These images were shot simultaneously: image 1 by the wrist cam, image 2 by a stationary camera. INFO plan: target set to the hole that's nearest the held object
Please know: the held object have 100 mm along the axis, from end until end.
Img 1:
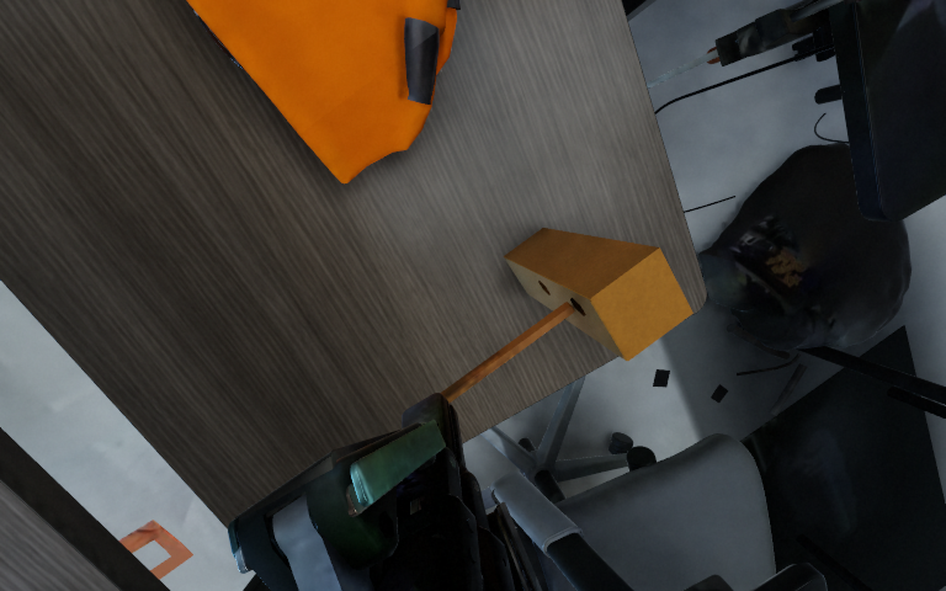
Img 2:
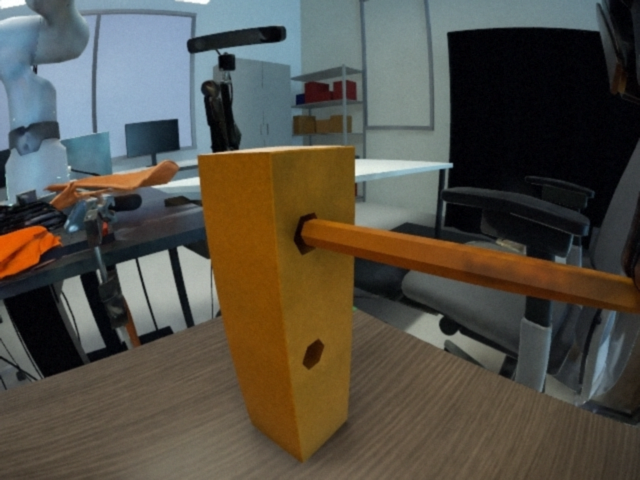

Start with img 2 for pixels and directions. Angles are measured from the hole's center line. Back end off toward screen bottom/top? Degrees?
Toward screen top, 2°
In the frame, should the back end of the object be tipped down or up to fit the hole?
down
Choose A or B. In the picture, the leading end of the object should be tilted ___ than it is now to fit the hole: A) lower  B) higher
B
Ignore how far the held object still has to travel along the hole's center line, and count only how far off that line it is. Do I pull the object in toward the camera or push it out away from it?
Push it out away from the camera, 4 mm.
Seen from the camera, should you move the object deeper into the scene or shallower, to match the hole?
Deeper
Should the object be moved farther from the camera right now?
Yes
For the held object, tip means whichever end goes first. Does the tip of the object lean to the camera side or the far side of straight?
It leans to the far side, by 3°.
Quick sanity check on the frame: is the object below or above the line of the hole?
Above
